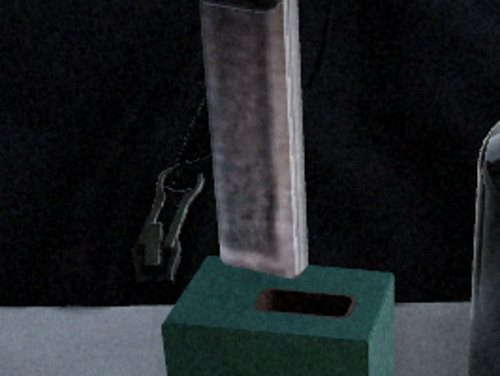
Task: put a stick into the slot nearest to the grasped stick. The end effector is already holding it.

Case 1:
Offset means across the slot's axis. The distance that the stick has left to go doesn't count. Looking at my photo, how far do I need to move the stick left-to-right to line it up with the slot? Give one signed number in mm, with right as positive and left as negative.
+4.8 mm
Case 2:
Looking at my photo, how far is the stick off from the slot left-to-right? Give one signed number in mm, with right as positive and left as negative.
-4.8 mm
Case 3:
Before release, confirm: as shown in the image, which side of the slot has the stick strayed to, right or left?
Left
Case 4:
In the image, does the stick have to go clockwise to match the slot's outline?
No.
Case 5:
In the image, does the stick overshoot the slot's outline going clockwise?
Yes.
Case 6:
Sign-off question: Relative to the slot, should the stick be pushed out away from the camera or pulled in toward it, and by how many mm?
Out away from the camera, 2.9 mm
